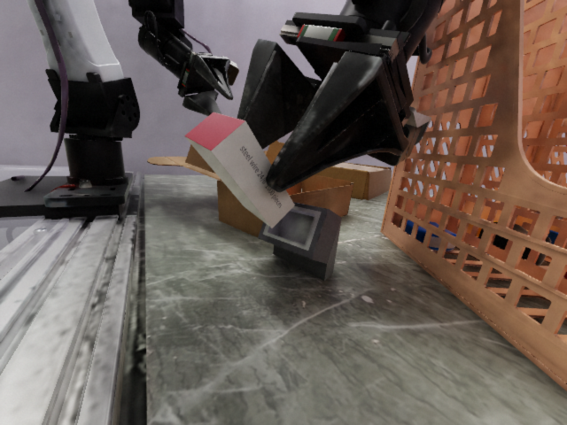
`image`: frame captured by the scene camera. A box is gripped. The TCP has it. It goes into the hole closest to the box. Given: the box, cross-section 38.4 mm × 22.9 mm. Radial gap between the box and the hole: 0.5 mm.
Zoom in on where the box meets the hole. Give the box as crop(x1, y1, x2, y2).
crop(150, 70, 360, 280)
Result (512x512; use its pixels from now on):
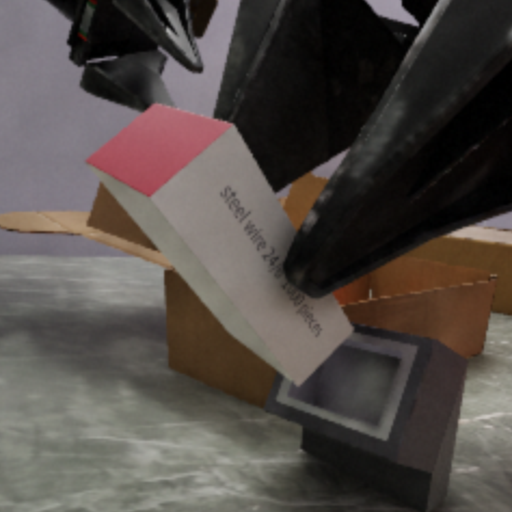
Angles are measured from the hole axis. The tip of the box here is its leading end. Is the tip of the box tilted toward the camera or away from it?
away
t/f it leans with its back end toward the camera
true
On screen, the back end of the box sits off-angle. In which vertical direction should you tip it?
Down
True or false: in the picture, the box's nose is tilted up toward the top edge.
False
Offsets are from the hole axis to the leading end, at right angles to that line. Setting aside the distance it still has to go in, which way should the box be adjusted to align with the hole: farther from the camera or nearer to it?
Nearer
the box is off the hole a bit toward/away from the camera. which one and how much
away, 9.0 mm
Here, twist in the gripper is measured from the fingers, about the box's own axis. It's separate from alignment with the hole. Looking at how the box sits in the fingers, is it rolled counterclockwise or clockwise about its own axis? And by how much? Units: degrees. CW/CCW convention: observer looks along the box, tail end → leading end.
counterclockwise, 1 degree
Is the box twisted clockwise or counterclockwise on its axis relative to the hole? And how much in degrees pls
clockwise, 14 degrees
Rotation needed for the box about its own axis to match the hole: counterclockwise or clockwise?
counterclockwise
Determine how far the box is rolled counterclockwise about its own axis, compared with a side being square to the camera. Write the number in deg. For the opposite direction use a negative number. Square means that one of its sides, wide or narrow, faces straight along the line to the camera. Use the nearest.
14
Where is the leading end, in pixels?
[288, 332]
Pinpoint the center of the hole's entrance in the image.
[341, 375]
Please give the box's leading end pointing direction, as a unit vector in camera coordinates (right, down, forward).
[0.39, 0.59, 0.71]
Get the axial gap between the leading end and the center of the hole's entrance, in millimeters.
20.6 mm
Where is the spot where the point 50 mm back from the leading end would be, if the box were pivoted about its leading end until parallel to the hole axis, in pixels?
[151, 265]
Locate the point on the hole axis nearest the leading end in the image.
[300, 357]
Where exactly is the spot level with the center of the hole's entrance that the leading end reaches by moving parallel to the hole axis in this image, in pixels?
[329, 351]
